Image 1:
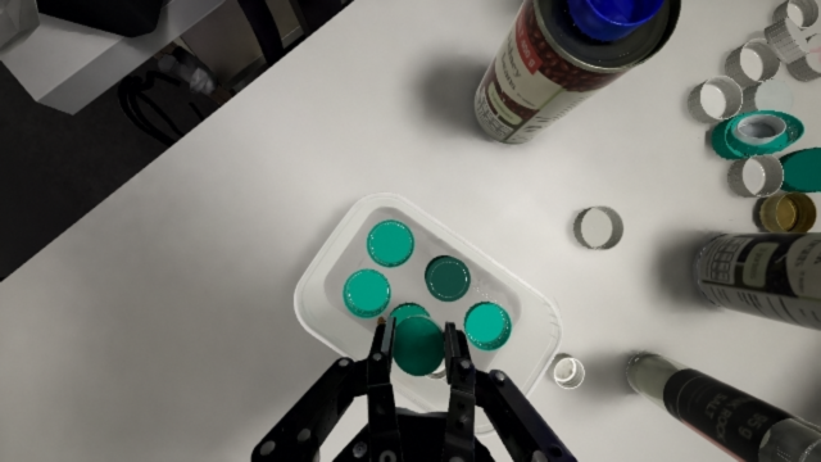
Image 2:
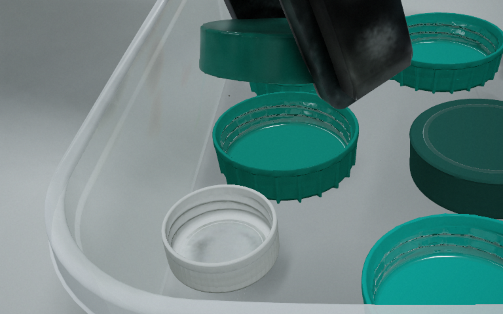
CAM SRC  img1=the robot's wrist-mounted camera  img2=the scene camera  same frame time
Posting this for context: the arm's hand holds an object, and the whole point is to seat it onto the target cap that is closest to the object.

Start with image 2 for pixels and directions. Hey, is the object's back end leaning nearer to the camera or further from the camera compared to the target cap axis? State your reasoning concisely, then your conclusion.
If it were straight, the object would be seen about 62° from end-on
It's seen about 80° from end-on
Its back end leans 80 - 62 = 18° further from the camera, so its leading end points nearer to the camera
So: further
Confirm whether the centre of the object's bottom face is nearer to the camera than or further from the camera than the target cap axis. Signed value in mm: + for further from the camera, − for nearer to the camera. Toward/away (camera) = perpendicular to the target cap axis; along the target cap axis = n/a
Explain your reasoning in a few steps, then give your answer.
Image 2: leading end at (283, 68), target cap at (284, 126)
Image 1: leading end at (419, 343), target cap at (409, 328)
Let g be the gap along the axis, d the offset away from image 2's camera, and s the offset to the right in image 2
s ≈ 0.8 mm
In image 2 it looks 14.5 mm out along the axis: 0.84 g + 0.55 d = 14.5
In image 1 it looks 6.8 mm across the axis (right is positive): -0.83 d + 0.56 s = 6.8
Solving: g = 22.3 mm, d = -7.7 mm
So: -7.7
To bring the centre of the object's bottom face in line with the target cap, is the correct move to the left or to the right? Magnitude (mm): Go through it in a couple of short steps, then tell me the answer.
Leading end at (283, 68), target cap at (284, 126)
Gap along the axis ≈ 22.3 mm
Pushed straight on, it lands at (288, 141)
Its miss has a component of 2.9 px to the right
Scale that way ≈ 3.64 px/mm
Offset = 2.9 / 3.64 = 0.8 mm
So: left, 0.8 mm
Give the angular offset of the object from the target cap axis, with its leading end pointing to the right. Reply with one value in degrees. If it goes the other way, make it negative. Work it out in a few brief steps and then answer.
Leading end at (283, 68)
10 mm back along its center line: (284, 26)
If it were straight, that would be at (281, 30)
The difference has a component of 4.0 px to the right
At about 4.18 px/mm, that's 4.0 / 4.18 = 1.0 mm
Its back end leans asin(1.0 / 10) = 6° that way, so its leading end points to the left
So: -6
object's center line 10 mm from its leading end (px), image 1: (417, 345)
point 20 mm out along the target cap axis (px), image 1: (410, 338)
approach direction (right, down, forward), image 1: [-0.04, 0.01, 1.00]
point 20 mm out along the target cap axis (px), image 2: (280, 62)
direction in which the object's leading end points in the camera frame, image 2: [-0.01, 0.95, 0.31]
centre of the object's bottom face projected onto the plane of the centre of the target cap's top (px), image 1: (417, 331)
